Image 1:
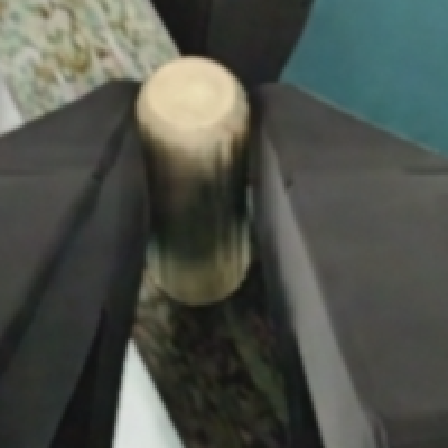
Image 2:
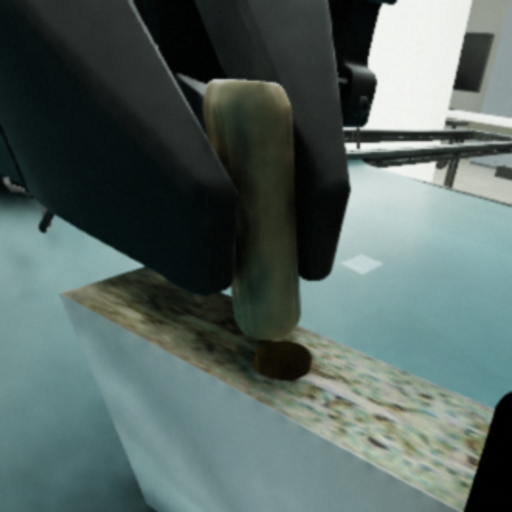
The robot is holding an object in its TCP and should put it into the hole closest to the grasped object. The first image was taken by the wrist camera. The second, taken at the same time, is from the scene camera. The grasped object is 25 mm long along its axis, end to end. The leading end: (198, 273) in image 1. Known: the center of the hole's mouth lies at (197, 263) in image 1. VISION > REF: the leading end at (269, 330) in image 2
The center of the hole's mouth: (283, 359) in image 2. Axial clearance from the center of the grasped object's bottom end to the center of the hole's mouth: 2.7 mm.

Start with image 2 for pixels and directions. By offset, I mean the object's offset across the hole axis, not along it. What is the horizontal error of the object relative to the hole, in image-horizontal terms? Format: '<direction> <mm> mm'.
left 2 mm

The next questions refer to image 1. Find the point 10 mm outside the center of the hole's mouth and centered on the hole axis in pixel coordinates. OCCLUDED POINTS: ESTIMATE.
(193, 184)

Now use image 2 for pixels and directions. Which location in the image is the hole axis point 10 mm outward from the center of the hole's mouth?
(282, 286)

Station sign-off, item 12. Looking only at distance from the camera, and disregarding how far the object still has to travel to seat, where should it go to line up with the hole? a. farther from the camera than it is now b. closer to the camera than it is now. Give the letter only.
b

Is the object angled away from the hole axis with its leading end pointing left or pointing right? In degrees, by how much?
3 degrees right

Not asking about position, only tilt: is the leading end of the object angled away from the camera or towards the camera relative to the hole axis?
towards

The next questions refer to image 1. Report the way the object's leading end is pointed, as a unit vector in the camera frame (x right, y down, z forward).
[0.03, 0.61, 0.79]

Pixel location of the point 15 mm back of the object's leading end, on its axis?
(194, 166)

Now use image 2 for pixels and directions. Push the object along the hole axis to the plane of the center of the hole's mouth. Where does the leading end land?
(270, 347)

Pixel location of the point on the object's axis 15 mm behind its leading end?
(257, 200)

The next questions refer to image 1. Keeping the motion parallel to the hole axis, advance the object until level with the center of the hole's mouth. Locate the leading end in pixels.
(199, 293)

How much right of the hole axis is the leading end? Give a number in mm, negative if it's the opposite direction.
0
